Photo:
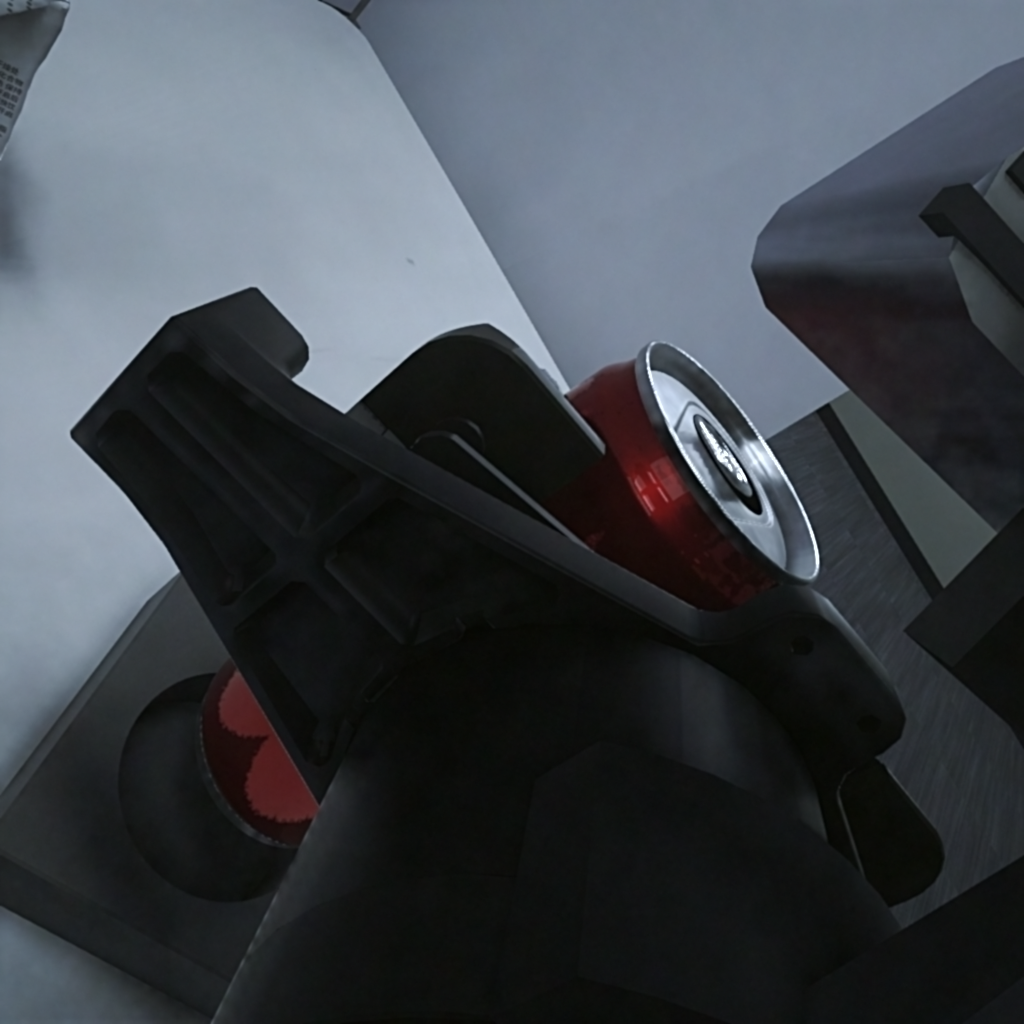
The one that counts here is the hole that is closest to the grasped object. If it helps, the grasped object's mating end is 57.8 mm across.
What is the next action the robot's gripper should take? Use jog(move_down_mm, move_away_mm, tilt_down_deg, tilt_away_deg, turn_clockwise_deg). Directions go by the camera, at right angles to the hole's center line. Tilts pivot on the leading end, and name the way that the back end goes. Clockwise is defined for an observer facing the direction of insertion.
jog(0.3, -10.8, 2, -4, 0)
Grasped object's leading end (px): (282, 750)
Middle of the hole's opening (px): (232, 780)
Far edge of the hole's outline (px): (313, 733)
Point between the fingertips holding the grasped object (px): (615, 514)
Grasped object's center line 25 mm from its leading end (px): (338, 713)
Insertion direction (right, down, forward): [-0.69, 0.47, 0.55]
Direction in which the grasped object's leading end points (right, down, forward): [-0.71, 0.51, 0.48]
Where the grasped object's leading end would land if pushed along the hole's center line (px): (262, 761)
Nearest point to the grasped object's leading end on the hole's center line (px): (252, 768)
